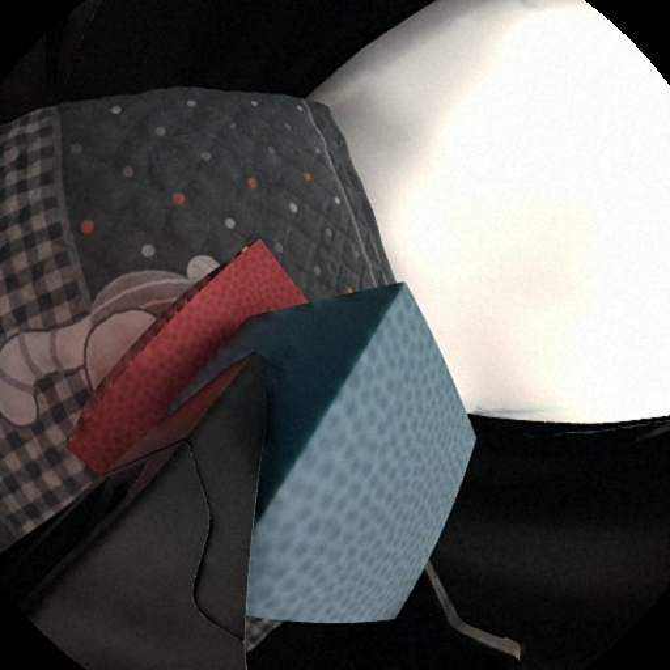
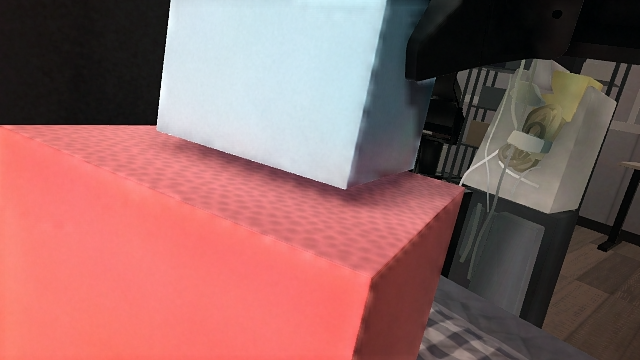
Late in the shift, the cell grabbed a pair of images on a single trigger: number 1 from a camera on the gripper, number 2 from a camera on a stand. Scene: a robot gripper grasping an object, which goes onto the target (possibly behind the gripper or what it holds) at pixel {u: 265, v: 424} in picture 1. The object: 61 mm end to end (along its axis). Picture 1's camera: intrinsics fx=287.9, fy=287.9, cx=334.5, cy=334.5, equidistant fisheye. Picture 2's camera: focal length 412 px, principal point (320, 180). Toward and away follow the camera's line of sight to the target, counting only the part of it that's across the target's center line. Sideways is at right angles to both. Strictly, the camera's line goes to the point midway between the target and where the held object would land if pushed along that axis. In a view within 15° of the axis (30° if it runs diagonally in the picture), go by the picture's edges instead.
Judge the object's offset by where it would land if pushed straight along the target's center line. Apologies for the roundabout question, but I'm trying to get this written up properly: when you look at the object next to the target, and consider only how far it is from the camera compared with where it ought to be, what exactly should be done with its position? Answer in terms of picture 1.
Move it farther from the camera
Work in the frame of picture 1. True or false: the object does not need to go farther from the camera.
False
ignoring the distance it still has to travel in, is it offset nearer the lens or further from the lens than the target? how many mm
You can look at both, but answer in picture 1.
nearer the lens, 5.2 mm
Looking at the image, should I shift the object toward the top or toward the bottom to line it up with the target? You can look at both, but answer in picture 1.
Shift it toward the top of the image.
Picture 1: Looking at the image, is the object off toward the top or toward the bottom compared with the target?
It's off toward the bottom of the image.
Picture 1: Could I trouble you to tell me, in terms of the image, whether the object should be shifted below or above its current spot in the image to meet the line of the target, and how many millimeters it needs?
Above, 6.0 mm
